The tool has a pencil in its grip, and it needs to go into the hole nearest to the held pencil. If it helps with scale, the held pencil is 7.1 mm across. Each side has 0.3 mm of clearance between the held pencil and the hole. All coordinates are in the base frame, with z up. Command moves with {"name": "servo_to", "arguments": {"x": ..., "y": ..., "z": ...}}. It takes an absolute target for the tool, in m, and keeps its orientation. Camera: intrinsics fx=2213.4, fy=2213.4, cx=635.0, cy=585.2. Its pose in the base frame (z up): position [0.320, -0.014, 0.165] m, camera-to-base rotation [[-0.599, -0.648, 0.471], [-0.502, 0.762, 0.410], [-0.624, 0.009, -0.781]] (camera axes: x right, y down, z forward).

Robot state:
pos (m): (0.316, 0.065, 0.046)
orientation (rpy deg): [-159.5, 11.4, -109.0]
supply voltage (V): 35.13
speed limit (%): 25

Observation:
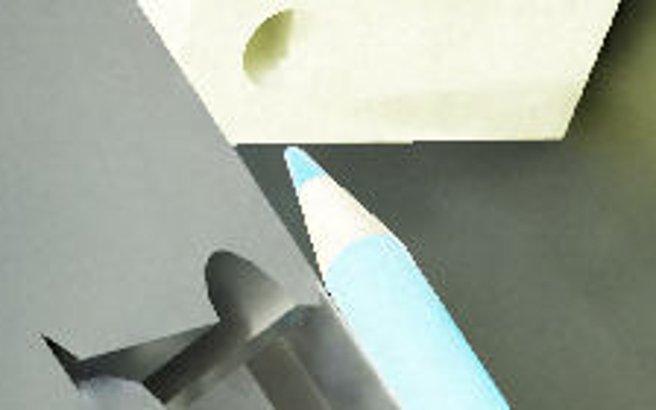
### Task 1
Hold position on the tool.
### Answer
{"name": "servo_to", "arguments": {"x": 0.316, "y": 0.065, "z": 0.046}}
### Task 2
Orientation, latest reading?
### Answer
[-159.5, 11.4, -109.0]
